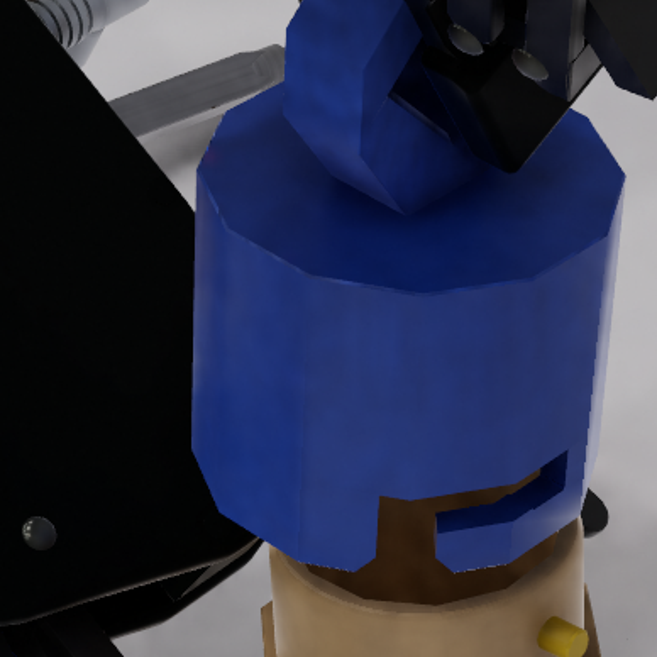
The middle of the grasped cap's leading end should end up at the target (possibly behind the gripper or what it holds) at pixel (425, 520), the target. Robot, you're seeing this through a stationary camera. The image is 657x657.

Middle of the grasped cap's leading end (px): (395, 452)
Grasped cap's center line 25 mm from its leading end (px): (405, 284)
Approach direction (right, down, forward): [0.04, 0.81, 0.58]
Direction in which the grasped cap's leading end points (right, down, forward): [-0.04, 0.80, 0.60]
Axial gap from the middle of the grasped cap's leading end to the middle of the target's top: 10.1 mm
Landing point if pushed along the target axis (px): (398, 518)
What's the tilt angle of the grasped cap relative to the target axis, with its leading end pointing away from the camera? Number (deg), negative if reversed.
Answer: 1.7
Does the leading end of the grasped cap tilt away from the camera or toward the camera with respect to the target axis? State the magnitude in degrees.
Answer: 1.7 degrees away
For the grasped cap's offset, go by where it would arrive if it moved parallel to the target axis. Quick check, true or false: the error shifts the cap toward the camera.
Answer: False
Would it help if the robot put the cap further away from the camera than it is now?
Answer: No
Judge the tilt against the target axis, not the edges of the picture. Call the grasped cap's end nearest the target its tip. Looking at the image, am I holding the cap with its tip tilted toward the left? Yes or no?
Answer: Yes
